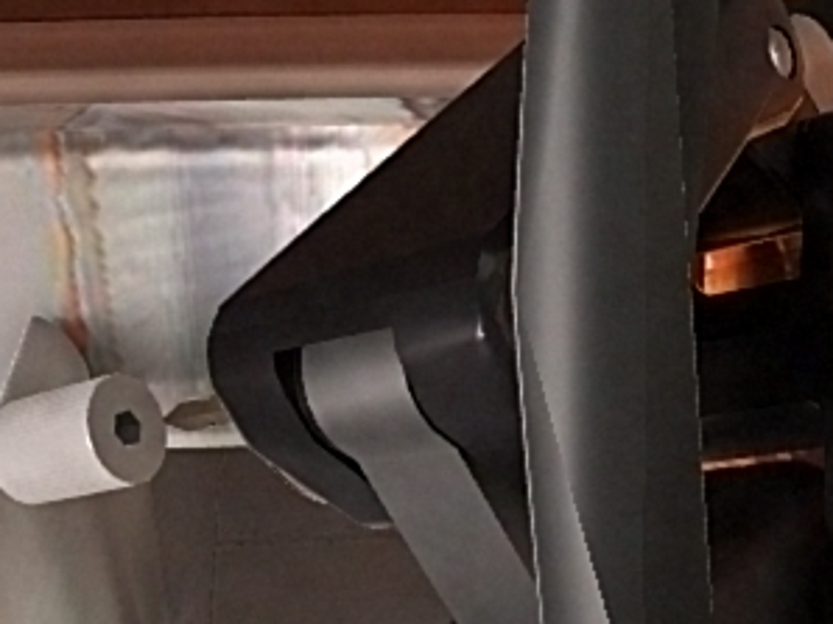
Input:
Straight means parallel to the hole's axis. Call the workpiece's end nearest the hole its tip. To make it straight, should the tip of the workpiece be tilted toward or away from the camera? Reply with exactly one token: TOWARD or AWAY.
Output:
TOWARD
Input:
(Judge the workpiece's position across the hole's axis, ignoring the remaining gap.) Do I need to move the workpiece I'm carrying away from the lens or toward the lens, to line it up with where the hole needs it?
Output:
I need to move it toward the lens.
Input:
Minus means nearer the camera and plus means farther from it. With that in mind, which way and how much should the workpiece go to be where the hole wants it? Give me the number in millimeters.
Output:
-8.1 mm
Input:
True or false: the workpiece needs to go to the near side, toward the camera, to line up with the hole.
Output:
True
